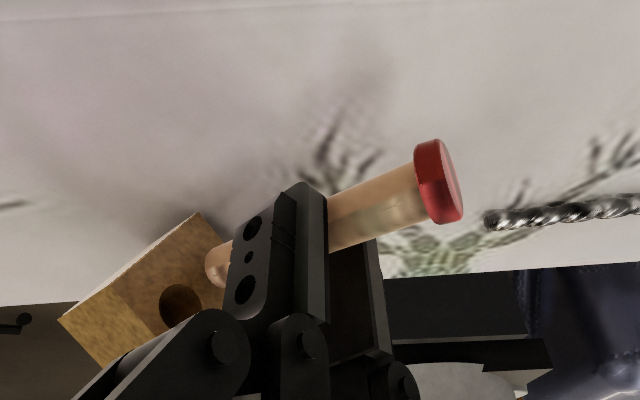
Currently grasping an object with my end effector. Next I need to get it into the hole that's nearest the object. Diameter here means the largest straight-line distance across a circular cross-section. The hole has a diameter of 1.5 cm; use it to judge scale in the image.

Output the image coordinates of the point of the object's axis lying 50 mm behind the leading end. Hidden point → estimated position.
[337, 222]
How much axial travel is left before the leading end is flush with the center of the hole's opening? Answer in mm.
7 mm
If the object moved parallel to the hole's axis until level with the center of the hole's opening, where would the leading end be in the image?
[209, 274]
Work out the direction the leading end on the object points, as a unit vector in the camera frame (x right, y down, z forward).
[-0.73, 0.32, 0.60]
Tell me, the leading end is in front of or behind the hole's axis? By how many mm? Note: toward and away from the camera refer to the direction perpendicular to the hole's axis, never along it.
Behind, 16 mm
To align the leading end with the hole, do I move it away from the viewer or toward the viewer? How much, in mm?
Toward, 16 mm
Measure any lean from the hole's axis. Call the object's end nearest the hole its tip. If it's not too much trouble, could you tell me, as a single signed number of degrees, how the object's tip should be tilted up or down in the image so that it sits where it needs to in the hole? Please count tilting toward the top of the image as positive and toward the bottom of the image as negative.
-5°
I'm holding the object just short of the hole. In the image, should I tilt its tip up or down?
Down
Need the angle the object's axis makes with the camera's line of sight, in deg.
38°
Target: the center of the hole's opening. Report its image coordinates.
[181, 308]
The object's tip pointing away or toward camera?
away
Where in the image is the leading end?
[221, 267]
